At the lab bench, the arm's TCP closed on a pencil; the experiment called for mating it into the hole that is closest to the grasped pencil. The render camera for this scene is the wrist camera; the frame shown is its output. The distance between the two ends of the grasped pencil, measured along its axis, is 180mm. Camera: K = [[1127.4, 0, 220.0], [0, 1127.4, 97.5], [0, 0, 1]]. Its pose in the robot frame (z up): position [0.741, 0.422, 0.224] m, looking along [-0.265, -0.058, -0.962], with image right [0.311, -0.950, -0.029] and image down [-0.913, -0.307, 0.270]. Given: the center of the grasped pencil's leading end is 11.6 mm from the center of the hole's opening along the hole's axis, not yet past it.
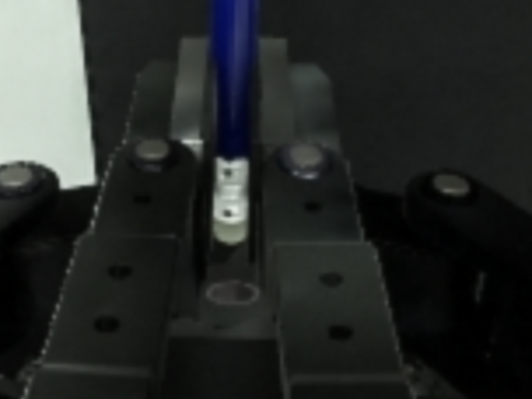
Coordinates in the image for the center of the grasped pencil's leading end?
(230, 240)

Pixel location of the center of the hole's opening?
(232, 293)

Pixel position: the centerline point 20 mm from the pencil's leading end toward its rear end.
(232, 137)

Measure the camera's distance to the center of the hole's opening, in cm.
20.6 cm

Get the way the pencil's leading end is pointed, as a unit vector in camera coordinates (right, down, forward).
[-0.01, 0.91, 0.41]

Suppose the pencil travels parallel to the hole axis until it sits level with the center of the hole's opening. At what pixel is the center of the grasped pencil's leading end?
(231, 301)

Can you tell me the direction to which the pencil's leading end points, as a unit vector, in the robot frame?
[-0.94, -0.30, -0.14]

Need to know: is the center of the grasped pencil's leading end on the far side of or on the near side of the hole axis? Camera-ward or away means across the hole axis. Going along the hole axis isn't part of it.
near side

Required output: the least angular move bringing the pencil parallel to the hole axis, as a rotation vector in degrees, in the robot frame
[-3, 8, 1]

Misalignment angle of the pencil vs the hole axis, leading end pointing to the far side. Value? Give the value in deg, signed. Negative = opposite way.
8

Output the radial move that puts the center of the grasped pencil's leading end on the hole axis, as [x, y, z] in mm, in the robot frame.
[0.1, -0.2, -3.3]

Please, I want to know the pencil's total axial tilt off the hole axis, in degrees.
8
